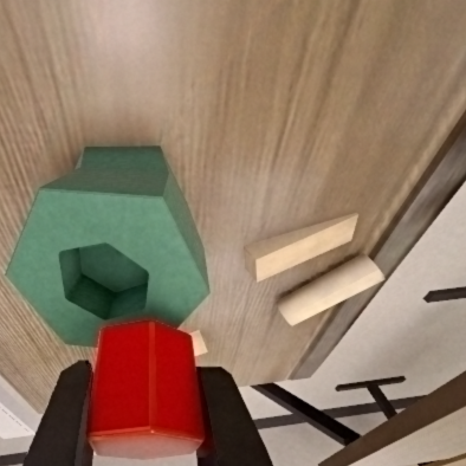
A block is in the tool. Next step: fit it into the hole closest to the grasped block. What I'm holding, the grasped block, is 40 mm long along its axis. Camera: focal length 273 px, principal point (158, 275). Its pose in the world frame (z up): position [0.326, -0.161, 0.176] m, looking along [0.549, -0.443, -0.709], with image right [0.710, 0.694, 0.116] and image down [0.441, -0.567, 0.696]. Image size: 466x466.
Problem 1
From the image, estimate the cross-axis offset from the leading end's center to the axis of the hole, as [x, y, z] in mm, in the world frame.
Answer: [-28.0, 1.4, -9.1]
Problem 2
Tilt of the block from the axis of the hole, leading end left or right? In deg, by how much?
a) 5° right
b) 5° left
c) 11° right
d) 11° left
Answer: d
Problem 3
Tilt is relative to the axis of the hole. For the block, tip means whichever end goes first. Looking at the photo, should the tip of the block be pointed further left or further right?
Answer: It should be pointed further right.
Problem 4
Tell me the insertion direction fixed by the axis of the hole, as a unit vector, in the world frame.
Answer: [0.31, -0.03, -0.95]
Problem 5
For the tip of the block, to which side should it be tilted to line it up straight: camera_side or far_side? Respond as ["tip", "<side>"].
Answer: ["tip", "far_side"]
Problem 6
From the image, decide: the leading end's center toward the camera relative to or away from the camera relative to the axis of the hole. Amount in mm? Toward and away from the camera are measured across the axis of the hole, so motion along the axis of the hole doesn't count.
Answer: away, 15.1 mm
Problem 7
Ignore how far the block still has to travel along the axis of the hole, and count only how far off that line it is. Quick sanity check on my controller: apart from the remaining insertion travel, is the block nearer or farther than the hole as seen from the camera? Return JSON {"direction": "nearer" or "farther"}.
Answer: {"direction": "farther"}
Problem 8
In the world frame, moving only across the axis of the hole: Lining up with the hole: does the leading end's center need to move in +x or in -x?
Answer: -x
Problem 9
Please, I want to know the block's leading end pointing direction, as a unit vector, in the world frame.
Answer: [0.04, 0.09, -1.00]
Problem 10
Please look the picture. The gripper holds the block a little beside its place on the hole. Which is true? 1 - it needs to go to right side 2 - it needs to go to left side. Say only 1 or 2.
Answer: 2
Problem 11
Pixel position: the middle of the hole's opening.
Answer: (105, 284)
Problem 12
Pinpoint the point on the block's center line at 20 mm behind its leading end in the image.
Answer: (147, 389)
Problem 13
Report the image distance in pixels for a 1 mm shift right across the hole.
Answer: 2.3
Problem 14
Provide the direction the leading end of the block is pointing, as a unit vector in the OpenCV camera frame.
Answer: [-0.03, -0.73, 0.69]
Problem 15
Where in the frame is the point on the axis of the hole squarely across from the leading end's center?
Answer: (97, 301)
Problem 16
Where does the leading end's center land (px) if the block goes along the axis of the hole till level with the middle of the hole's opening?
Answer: (150, 324)
